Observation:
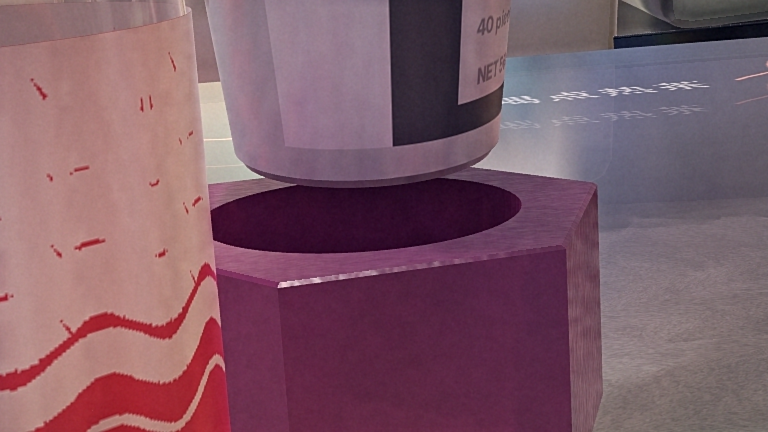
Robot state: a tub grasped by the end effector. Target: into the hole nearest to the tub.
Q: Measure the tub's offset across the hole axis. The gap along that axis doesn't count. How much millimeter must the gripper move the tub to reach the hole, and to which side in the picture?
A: 2 mm to the left

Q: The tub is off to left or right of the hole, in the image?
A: Right

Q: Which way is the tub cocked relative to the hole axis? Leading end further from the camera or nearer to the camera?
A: further

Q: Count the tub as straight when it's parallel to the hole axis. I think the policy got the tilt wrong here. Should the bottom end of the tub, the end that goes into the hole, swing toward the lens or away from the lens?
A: toward

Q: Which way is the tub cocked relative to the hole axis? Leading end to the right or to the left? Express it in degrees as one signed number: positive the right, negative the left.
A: -1

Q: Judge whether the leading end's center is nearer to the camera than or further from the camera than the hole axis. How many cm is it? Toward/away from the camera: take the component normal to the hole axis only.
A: further, 1.1 cm

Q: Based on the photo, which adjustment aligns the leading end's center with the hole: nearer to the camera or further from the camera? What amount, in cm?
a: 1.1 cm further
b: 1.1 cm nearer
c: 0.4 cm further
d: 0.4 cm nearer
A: b
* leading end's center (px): (367, 149)
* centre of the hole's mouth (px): (360, 210)
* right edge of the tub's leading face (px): (495, 142)
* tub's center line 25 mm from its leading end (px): (360, 23)
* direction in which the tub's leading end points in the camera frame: [0.05, 0.94, 0.32]
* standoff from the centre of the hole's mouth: 1.0 cm
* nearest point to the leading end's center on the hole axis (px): (356, 161)
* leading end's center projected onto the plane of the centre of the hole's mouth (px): (370, 197)
